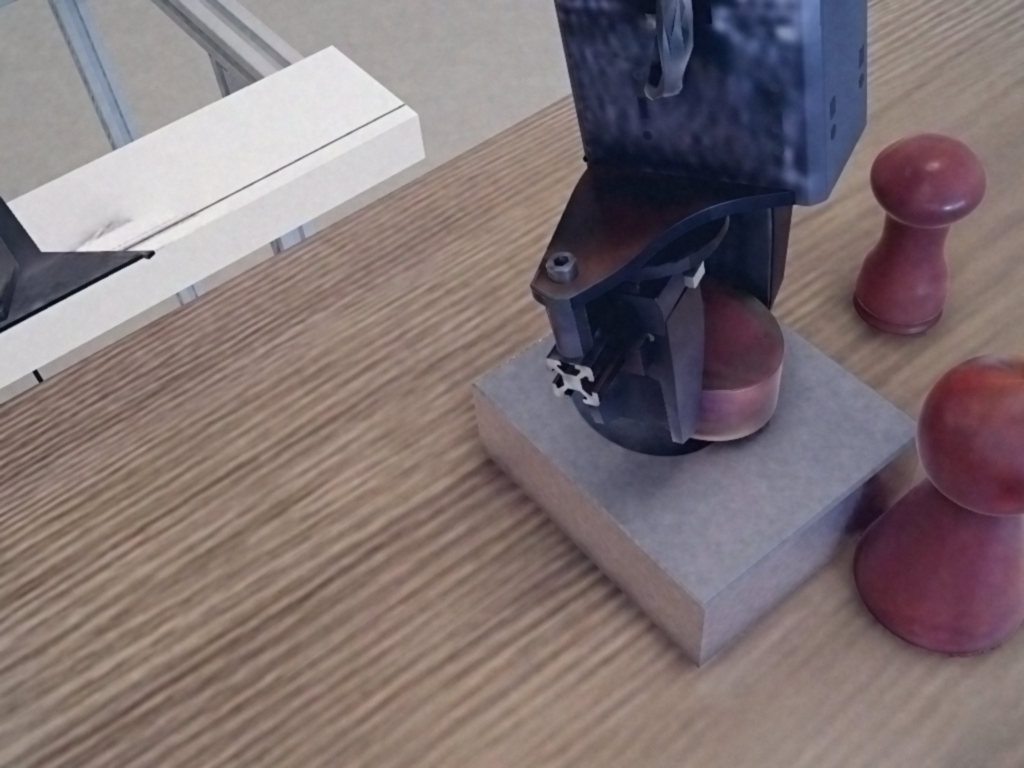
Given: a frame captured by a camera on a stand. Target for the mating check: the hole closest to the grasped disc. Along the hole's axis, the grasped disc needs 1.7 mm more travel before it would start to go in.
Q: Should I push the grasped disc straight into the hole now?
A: No. Shift the grasped disc 12 mm left and 2 mm closer to the camera. Then slide it straight in.

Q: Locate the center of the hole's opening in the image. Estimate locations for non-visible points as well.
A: (649, 388)

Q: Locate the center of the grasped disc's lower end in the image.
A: (698, 380)

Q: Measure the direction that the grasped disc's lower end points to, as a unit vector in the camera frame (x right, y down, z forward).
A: [0.07, 0.65, 0.75]

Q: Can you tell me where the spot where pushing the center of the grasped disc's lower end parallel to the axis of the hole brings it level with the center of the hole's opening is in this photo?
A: (697, 385)
